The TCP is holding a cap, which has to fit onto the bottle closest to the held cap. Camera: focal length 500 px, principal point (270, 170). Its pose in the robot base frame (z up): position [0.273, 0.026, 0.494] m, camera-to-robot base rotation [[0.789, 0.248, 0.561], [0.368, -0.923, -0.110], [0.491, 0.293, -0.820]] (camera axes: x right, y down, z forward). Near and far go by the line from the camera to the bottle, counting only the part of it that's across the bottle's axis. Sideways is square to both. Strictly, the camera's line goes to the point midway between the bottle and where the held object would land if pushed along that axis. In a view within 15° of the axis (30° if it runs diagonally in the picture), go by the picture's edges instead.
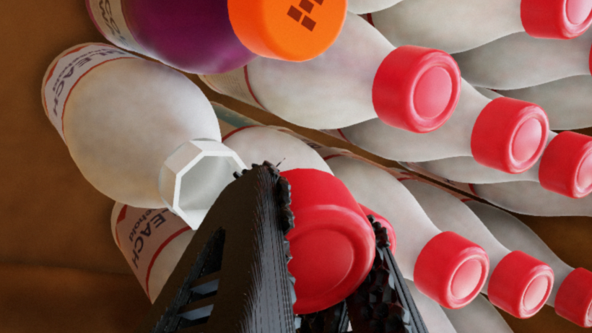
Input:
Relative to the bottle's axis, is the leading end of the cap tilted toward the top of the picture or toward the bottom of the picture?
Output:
Up

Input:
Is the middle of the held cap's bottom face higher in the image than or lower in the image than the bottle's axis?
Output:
Higher

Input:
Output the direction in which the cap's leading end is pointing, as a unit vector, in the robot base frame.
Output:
[0.16, 0.28, -0.95]

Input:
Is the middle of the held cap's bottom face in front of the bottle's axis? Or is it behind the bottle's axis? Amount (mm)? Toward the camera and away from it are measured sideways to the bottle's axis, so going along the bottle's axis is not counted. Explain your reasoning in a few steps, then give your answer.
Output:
Leading end at (293, 224), bottle at (213, 190)
Gap along the axis ≈ 31.1 mm
Pushed straight on, it lands at (234, 181)
Its miss has a component of 10.7 px away from the viewer
Scale that way ≈ 3.11 px/mm
Offset = 10.7 / 3.11 = 3.4 mm
Answer: Behind, 3.4 mm

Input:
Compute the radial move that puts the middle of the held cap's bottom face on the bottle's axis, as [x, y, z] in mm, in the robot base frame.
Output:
[-5.0, -3.9, 0.0]

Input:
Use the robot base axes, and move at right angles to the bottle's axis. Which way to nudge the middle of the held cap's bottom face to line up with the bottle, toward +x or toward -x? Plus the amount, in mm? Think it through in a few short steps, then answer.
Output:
Move toward the bottom of the picture ≈ 5.3 mm, along [-0.33, -0.94, 0.00]
Move away from the viewer ≈ -3.4 mm, along [0.94, -0.33, 0.00]
x: 5.3 × -0.33 + -3.4 × 0.94 = -4.9 mm
Answer: -x, 4.9 mm
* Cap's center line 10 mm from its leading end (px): (306, 252)
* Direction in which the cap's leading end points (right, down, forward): [-0.24, -0.49, 0.84]
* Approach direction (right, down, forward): [-0.49, -0.29, 0.82]
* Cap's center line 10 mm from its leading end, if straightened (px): (318, 242)
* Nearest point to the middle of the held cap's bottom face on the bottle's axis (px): (269, 236)
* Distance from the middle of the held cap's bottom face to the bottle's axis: 6.3 mm
